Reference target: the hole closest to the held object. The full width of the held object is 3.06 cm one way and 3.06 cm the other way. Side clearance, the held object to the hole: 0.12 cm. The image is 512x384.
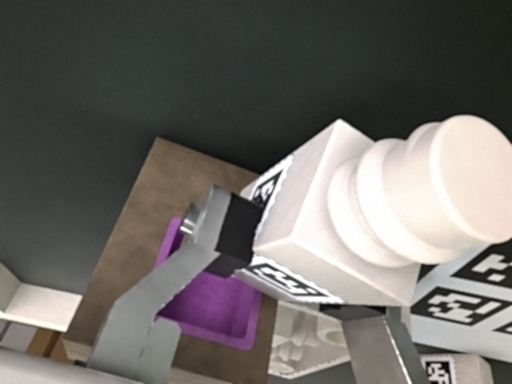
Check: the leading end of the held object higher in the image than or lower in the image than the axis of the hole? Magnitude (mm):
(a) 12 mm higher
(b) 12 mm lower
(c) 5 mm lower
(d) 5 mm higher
a
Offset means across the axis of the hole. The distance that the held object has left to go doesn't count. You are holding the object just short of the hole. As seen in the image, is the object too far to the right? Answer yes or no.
Yes
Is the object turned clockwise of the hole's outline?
Yes.
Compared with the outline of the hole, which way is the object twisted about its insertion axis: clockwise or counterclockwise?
It's twisted clockwise.
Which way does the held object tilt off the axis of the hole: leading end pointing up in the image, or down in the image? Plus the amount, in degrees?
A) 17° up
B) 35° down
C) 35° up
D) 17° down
A
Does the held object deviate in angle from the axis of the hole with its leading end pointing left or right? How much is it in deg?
Left, 3°
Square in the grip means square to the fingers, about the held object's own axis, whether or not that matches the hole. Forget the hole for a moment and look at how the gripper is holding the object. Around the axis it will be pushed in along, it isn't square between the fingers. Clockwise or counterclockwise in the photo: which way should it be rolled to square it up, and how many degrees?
counterclockwise, 7 degrees
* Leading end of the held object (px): (261, 244)
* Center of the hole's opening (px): (210, 279)
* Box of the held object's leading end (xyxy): [206, 188, 308, 301]
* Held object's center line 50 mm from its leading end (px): (341, 219)
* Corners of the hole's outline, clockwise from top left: (178, 224), (261, 252), (245, 340), (147, 312)
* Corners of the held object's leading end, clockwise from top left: (242, 188), (308, 227), (280, 301), (206, 263)
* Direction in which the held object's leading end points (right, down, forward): [-0.37, 0.24, 0.90]
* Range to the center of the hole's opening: 13.4 cm
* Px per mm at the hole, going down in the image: 2.8
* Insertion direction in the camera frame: [-0.34, 0.52, 0.78]
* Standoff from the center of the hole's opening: 8 mm
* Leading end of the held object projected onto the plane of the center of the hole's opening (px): (253, 253)
